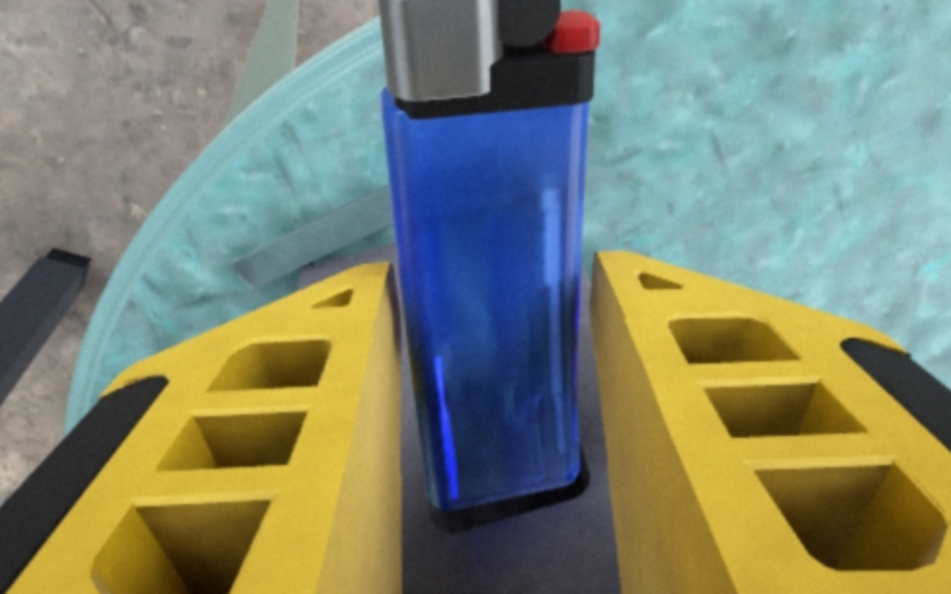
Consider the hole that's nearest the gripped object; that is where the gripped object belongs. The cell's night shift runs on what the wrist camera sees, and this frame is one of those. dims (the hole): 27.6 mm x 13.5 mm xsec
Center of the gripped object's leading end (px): (501, 471)
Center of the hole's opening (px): (507, 481)
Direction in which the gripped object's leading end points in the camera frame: [0.04, 0.90, 0.44]
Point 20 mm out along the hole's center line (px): (478, 397)
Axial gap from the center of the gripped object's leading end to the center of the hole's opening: 5.0 mm
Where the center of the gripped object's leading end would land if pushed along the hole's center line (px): (508, 492)
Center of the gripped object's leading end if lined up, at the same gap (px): (500, 461)
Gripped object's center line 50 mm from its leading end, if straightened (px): (412, 218)

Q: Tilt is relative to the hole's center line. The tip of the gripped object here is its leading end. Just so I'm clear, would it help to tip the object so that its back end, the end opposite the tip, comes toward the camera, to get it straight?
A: No

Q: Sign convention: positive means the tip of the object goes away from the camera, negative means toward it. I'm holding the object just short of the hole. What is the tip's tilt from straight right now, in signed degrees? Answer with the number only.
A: 3

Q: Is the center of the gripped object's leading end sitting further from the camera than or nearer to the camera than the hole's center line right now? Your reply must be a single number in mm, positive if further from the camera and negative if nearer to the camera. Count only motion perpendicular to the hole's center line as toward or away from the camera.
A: -1.9

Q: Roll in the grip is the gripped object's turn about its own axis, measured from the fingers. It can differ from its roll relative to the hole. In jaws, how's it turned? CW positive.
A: -8°

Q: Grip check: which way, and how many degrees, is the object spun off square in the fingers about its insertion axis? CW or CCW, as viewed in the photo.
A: CCW 8°

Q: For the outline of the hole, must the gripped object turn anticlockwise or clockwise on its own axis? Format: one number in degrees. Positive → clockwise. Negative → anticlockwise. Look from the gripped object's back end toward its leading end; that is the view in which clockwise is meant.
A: 3

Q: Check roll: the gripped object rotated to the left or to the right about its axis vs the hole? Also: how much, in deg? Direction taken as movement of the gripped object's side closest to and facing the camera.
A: Right, 3°

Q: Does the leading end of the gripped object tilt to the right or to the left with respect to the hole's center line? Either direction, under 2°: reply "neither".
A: Left
